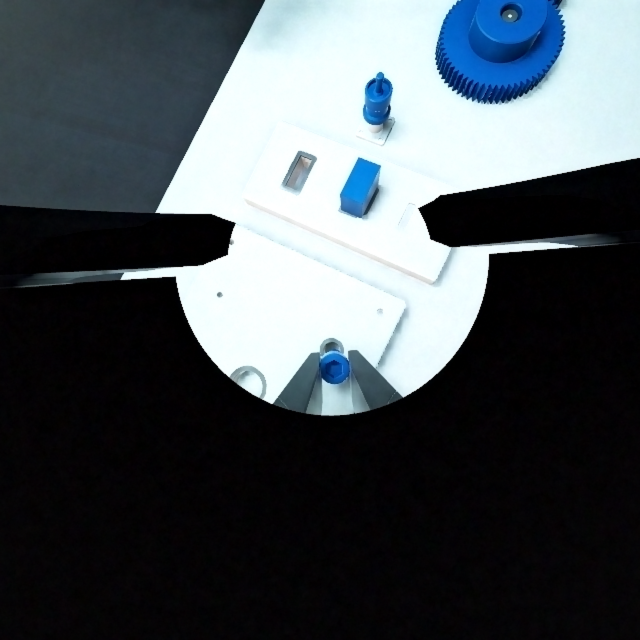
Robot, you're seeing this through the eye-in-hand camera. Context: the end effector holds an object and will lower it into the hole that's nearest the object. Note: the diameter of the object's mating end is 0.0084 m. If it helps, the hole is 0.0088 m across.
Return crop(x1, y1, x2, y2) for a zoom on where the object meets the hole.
crop(280, 310, 380, 410)
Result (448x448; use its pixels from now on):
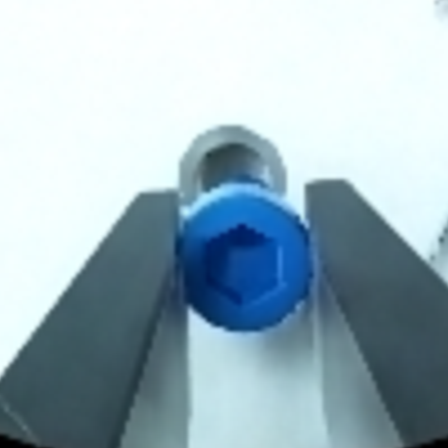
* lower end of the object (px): (244, 212)
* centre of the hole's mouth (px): (231, 180)
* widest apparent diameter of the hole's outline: 77 px
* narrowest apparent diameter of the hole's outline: 75 px
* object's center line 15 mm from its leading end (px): (243, 234)
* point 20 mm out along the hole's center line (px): (217, 183)
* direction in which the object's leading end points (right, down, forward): [0.05, -0.02, 1.00]
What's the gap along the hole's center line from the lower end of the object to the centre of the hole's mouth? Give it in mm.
Unclear when looking along the axis: roughly 0 to 13 mm. A side view would settle it.
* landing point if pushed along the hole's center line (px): (245, 211)
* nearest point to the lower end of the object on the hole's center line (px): (230, 180)
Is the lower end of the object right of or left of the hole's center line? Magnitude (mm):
1.6 mm right
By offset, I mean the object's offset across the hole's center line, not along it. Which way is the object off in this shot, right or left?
It's off to the right.
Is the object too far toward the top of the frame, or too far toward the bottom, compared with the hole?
Too far toward the bottom
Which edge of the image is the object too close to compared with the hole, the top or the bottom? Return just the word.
bottom
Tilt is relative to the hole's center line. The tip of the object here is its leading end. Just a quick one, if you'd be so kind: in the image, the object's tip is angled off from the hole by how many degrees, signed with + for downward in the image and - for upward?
-6.5°
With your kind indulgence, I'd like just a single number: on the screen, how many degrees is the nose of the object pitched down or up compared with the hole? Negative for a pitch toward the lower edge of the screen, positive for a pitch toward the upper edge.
+6.5°
